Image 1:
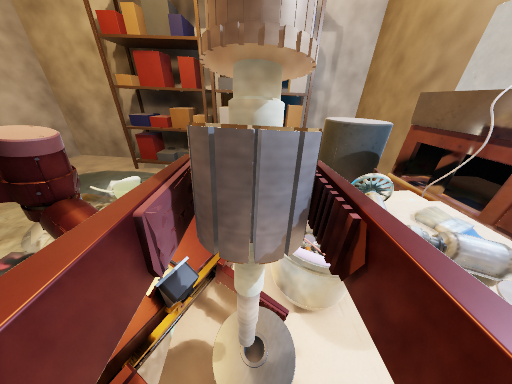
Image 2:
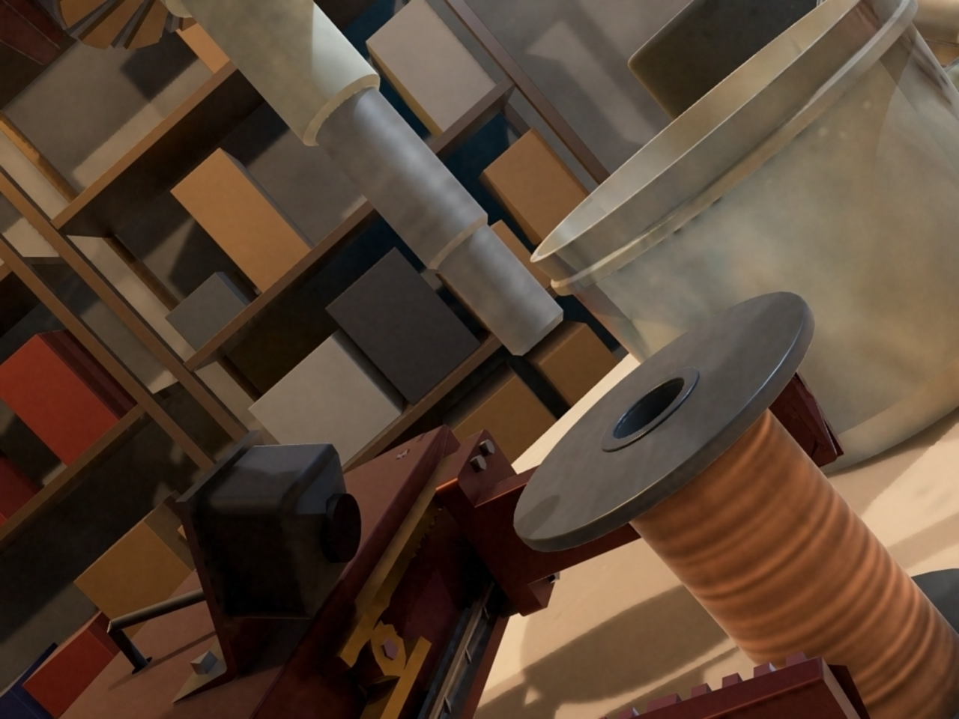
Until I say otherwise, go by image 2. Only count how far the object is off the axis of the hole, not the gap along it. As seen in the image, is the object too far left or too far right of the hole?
Too far left
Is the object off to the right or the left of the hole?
It's off to the left.
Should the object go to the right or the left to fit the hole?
It should go to the right.
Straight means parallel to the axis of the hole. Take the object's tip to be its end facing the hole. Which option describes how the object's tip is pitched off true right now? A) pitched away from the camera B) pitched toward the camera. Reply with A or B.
B
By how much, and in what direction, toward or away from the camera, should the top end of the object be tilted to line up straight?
7.2° toward the camera
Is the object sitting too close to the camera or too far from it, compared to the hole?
Too close
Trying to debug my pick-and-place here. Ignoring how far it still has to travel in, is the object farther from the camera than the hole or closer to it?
Closer
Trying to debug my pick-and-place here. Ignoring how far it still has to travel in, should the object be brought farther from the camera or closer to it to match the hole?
Farther
